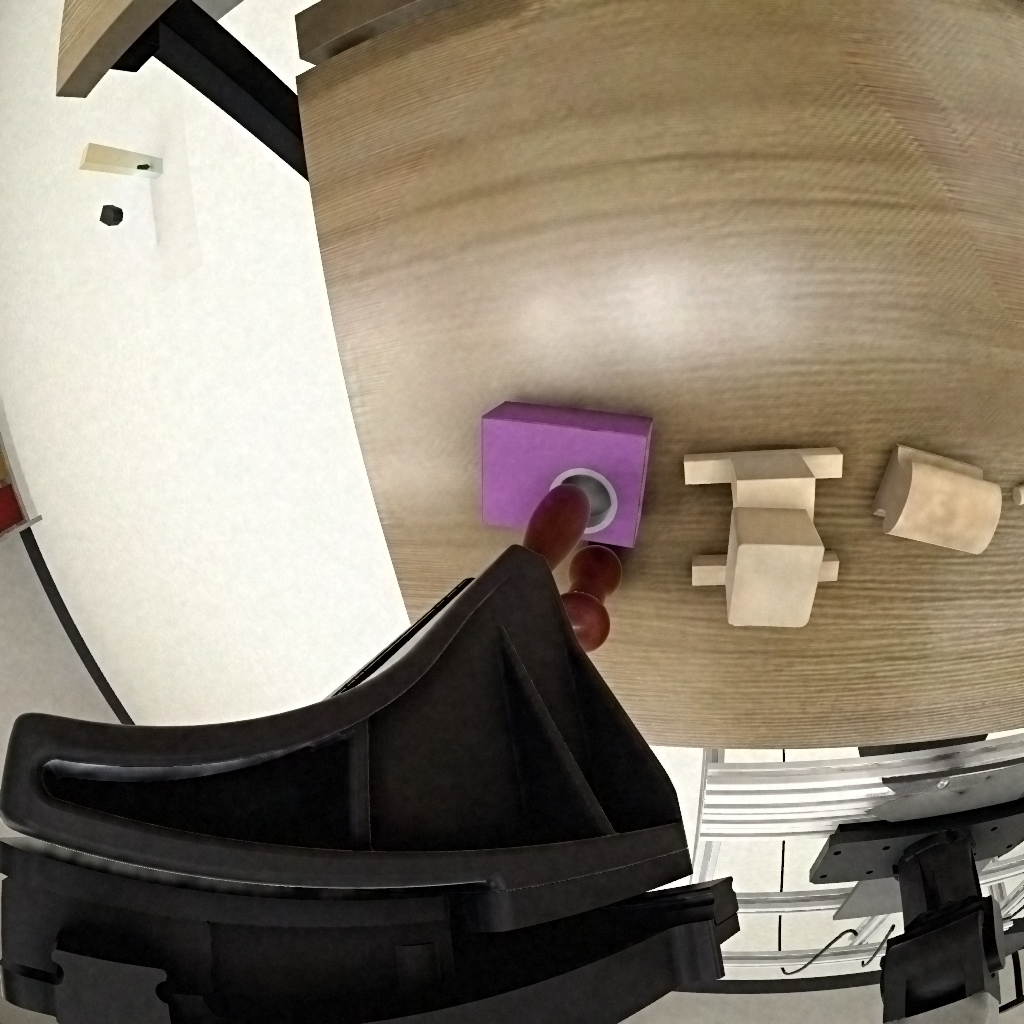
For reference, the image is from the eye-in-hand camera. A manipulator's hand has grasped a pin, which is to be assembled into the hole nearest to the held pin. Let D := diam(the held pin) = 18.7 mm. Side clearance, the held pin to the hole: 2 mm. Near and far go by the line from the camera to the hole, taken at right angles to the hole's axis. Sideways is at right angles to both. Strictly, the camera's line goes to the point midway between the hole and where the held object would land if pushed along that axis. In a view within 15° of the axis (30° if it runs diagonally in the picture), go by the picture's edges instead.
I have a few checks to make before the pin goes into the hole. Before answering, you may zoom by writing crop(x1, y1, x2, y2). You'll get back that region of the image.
crop(500, 420, 660, 580)
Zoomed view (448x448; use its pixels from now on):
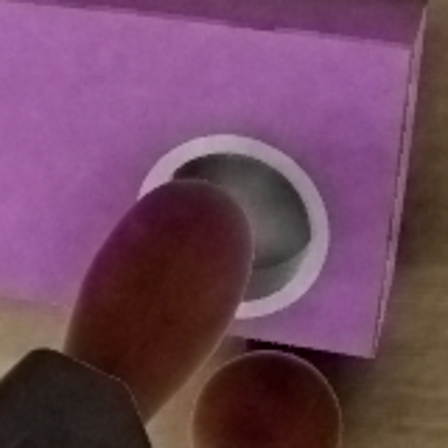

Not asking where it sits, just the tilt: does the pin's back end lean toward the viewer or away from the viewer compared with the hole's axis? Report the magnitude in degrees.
0°

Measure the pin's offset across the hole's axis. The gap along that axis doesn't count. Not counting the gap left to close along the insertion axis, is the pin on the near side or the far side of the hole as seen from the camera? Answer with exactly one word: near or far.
near

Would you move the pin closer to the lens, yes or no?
No

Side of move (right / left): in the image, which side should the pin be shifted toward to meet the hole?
Right

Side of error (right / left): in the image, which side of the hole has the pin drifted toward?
Left
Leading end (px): (194, 233)
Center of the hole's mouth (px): (230, 228)
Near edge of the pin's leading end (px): (221, 183)
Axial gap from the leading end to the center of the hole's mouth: 9 mm
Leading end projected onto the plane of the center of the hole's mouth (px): (208, 209)
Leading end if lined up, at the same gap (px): (218, 253)
